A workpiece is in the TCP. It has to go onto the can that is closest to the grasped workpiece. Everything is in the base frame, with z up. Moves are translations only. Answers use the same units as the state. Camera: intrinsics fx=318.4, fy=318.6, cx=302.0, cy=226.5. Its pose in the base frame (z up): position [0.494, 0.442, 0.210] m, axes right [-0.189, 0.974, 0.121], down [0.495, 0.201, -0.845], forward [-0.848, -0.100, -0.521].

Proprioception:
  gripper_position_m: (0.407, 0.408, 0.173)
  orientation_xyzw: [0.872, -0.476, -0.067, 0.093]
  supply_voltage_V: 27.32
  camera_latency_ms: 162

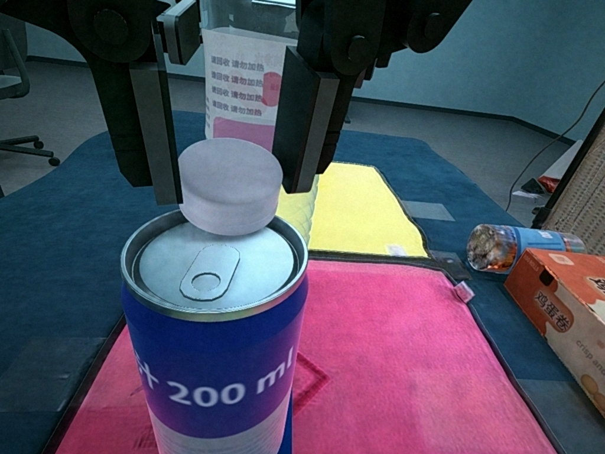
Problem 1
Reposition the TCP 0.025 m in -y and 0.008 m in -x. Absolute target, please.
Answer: (0.399, 0.383, 0.173)

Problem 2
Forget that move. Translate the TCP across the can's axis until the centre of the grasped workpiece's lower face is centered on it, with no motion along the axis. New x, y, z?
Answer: (0.428, 0.414, 0.173)
